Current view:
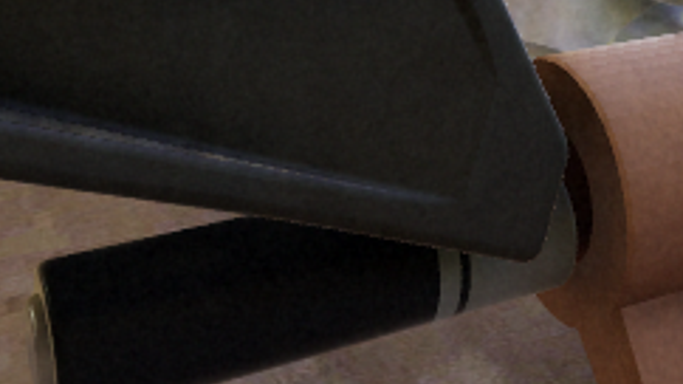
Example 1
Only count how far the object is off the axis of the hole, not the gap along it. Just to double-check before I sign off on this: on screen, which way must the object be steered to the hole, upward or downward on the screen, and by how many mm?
Upward, 2 mm
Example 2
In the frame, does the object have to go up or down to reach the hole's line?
It has to go up in the frame.
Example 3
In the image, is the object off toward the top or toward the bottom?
Bottom
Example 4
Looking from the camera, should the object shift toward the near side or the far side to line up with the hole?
Far side
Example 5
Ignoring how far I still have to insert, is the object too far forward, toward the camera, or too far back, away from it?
It's too far forward.
